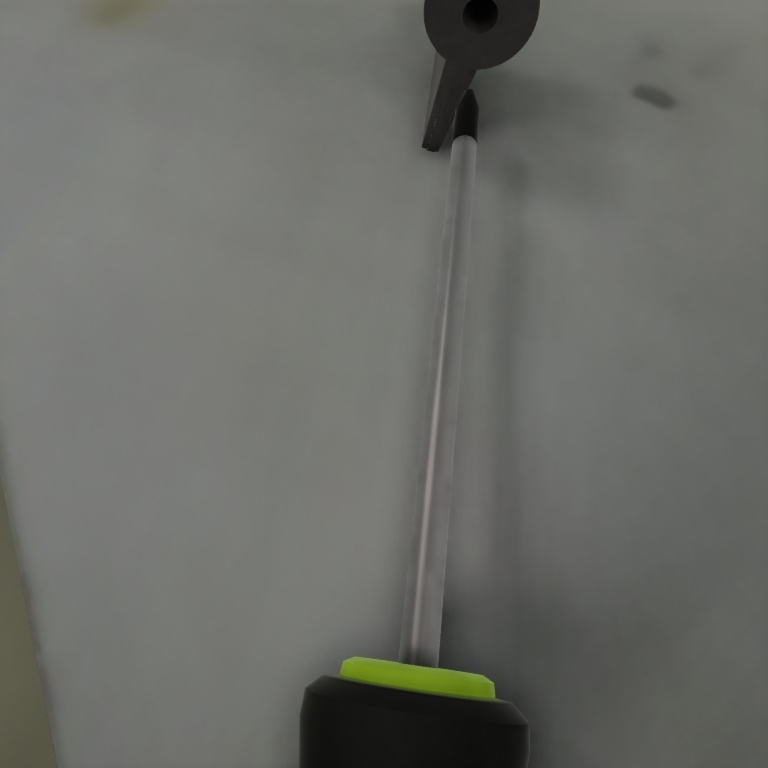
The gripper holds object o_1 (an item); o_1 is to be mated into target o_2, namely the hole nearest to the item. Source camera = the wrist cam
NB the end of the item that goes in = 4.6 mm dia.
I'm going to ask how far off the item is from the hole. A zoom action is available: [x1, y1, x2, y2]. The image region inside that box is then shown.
[390, 0, 640, 250]
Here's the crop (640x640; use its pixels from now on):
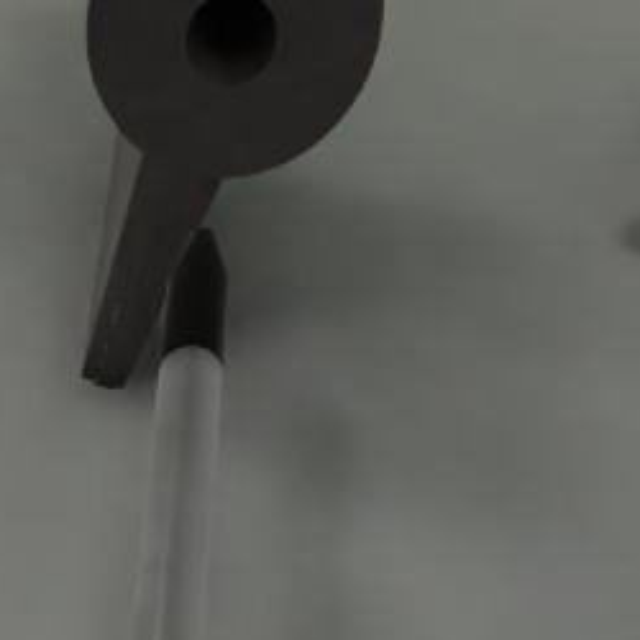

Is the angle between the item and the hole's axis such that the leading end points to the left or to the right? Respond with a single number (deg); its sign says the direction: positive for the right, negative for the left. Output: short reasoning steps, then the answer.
Leading end at (203, 235)
30 mm back along its center line: (176, 532)
If it were straight, that would be at (173, 536)
The difference has a component of 2.2 px to the right
At about 15.45 px/mm, that's 2.2 / 15.45 = 0.1 mm
Its tail end leans asin(0.1 / 30) = 0° that way
Final answer: 0

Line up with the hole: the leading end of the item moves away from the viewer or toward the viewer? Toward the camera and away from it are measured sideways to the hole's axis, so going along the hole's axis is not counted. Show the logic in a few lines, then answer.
Leading end at (203, 235), hole at (231, 39)
Gap along the axis ≈ 11.9 mm
Pushed straight in, it lands at (212, 135)
Its miss has a component of 96.5 px away from the viewer
Scale that way ≈ 13.53 px/mm
Offset = 96.5 / 13.53 = 7.1 mm
Final answer: Toward

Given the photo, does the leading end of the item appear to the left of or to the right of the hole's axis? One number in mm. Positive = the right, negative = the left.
-0.7

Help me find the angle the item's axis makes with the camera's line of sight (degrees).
35
